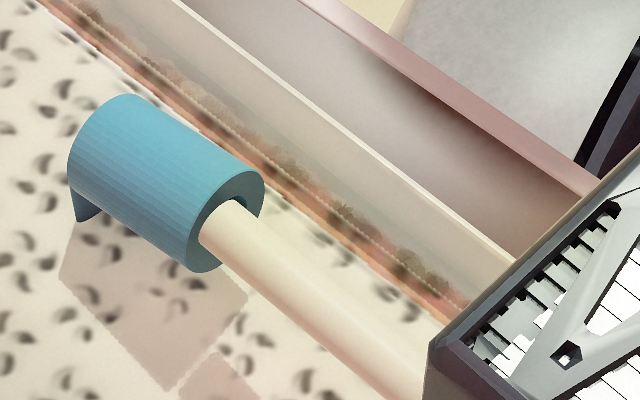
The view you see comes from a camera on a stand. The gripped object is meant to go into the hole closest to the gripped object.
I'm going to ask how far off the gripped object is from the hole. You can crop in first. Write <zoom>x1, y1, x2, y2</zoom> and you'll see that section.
<zoom>110, 110, 400, 400</zoom>
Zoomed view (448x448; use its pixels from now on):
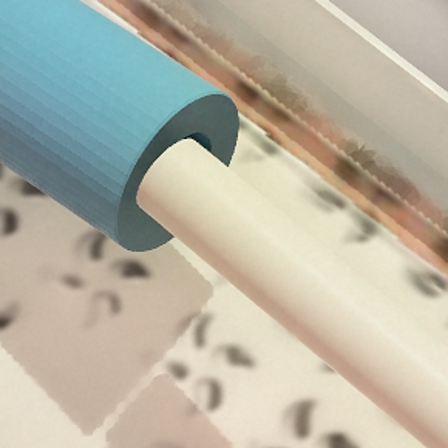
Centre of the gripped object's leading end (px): [167, 173]
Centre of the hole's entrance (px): [179, 173]
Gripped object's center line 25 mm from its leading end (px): [268, 257]
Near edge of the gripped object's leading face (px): [152, 164]
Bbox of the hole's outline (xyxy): [147, 132, 210, 214]
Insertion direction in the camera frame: [-0.77, -0.49, 0.41]
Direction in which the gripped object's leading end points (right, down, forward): [-0.73, -0.58, 0.35]
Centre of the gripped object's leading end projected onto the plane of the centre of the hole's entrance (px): [156, 166]
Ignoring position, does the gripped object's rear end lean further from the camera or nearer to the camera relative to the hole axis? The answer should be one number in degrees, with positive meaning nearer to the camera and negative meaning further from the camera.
-4
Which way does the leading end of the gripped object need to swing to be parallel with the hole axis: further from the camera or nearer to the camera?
Further
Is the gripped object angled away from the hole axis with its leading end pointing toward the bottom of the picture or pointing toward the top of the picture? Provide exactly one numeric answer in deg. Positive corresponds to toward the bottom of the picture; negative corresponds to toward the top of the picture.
-6
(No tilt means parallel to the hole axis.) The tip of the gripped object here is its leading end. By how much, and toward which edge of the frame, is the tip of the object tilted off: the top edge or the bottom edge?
6° toward the top edge
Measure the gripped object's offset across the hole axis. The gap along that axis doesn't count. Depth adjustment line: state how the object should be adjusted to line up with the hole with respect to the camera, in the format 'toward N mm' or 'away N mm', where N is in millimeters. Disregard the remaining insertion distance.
away 9.1 mm
